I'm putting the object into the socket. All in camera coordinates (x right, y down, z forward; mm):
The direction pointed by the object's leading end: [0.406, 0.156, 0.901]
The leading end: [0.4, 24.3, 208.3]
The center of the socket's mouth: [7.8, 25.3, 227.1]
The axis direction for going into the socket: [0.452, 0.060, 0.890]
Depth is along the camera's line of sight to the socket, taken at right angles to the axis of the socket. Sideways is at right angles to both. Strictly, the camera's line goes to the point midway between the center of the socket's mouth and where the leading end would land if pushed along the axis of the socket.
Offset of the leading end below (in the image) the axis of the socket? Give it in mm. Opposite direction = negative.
1

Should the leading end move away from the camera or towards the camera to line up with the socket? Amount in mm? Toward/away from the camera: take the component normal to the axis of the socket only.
away, 2 mm

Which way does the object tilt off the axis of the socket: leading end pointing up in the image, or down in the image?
down

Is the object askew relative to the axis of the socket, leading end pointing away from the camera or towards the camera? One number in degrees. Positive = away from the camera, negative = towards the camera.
3
